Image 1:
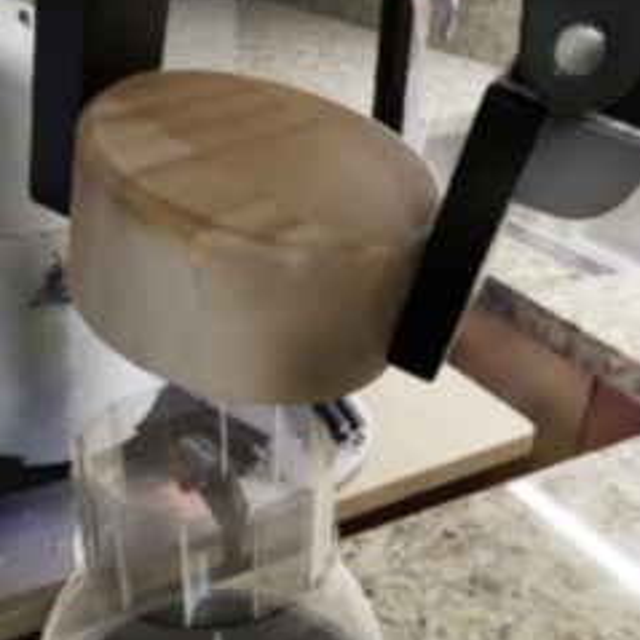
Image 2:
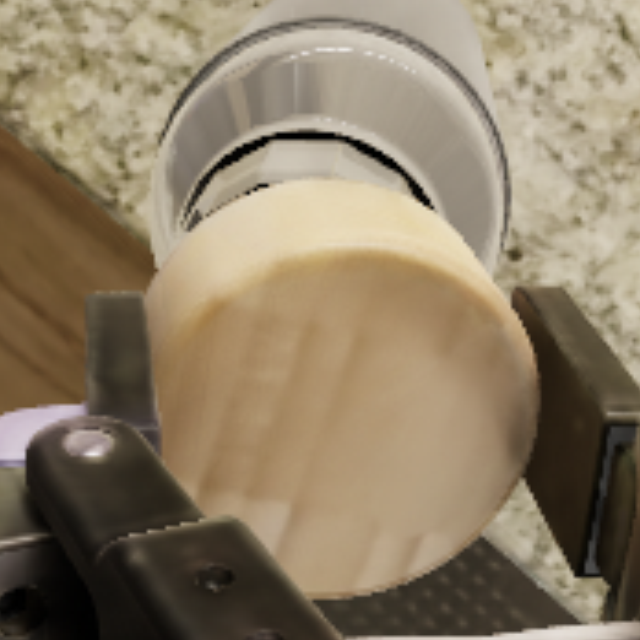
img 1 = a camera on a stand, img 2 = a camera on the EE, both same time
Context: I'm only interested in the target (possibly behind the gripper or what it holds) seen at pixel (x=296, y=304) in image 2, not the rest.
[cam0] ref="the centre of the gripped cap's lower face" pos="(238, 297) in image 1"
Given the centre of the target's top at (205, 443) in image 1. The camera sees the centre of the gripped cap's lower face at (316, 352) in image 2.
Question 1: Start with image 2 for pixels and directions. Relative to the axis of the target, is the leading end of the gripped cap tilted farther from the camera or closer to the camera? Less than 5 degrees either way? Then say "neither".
neither
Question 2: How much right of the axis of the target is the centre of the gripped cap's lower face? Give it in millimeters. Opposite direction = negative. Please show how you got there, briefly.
Leading end at (316, 352), target at (296, 304)
Gap along the axis ≈ 25.6 mm
Pushed straight on, it lands at (331, 291)
Its miss has a component of 30.0 px right
Scale that way ≈ 6.55 px/mm
Offset = 30.0 / 6.55 = 4.6 mm
Answer: 4.6
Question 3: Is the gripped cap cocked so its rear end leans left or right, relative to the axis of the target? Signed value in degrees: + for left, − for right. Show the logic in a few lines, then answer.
Leading end at (316, 352)
20 mm back along its center line: (342, 423)
If it were straight, that would be at (300, 413)
The difference has a component of 43.0 px right
At about 8.27 px/mm, that's 43.0 / 8.27 = 5.2 mm
Its rear end leans asin(5.2 / 20) = 15° that way, so its leading end points left
Answer: -15
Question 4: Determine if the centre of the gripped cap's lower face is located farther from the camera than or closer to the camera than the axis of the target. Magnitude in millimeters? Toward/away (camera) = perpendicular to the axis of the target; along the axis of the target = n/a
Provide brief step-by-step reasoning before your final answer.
Image 2: leading end at (316, 352), target at (296, 304)
Image 1: leading end at (238, 297), target at (205, 443)
Let g be the gap along the axis, d the offset away from image 2's camera, and s the offset to the right in image 2
s ≈ 4.6 mm
In image 2 it looks 5.4 mm out along the axis: 0.35 g + 0.94 d - 0.03 s = 5.4
In image 1 it looks 21.3 mm out along the axis: 0.84 g - 0.42 d - 0.36 s = 21.3
Solving: g = 25.5 mm, d = -3.6 mm
Answer: Closer, 3.6 mm
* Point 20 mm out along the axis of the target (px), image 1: (200, 332)
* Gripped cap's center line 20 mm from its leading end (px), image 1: (268, 170)
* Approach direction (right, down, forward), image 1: [-0.03, 0.81, 0.58]
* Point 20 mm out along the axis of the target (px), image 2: (281, 351)
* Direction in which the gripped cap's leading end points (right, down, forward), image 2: [0.02, -0.41, 0.91]
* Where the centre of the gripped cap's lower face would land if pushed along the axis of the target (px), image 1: (240, 442)
